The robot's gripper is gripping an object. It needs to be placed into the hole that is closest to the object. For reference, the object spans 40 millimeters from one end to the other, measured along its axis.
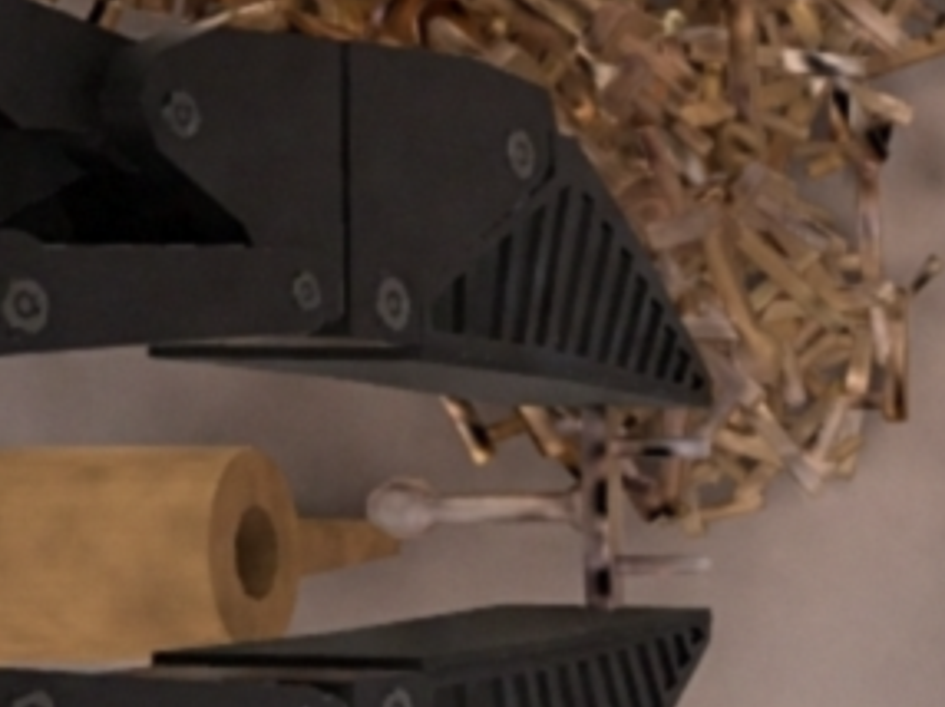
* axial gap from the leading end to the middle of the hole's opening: 11 mm
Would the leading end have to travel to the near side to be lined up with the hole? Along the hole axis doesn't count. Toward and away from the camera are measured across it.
yes
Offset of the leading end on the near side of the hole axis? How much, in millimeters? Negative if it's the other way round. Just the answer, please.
-6
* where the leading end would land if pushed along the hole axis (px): (277, 509)
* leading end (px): (373, 508)
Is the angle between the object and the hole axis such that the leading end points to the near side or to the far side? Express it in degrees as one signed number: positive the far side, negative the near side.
1
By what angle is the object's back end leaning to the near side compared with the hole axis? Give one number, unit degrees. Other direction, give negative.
1
